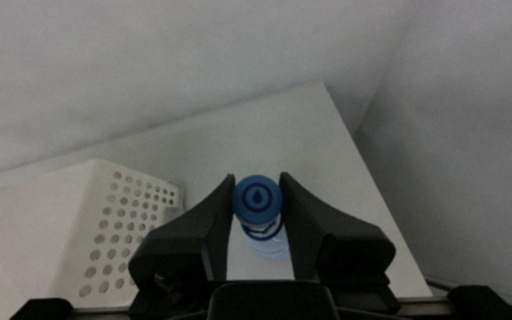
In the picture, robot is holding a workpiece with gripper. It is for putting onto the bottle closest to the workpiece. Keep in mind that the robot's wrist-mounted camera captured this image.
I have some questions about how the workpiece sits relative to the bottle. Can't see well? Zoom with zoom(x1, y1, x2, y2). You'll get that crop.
zoom(210, 150, 310, 250)
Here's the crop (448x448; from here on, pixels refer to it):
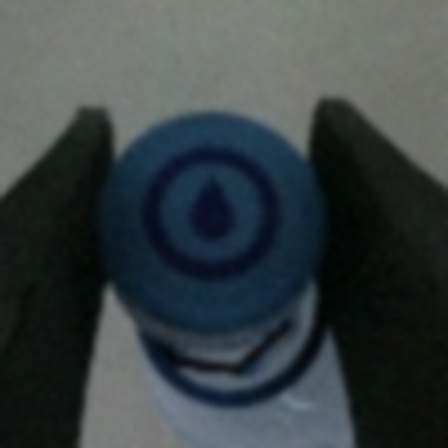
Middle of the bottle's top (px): (214, 284)
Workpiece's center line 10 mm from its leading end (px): (211, 218)
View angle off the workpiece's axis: 16 degrees
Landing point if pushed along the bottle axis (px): (216, 246)
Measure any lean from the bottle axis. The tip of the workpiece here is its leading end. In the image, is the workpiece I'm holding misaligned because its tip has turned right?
No
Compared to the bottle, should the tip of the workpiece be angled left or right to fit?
Right.
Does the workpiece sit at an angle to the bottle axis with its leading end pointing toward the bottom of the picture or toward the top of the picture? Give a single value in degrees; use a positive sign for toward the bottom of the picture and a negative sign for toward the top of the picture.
+4
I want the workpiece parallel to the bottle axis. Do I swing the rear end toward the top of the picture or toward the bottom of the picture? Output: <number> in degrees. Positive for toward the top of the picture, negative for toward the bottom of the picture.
-4
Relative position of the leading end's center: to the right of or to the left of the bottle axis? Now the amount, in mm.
0 mm
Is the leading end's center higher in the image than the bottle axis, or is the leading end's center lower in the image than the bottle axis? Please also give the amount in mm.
6 mm higher
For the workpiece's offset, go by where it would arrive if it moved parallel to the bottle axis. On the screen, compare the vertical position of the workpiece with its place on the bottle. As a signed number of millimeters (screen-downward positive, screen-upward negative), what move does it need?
+6 mm
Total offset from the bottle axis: 6 mm
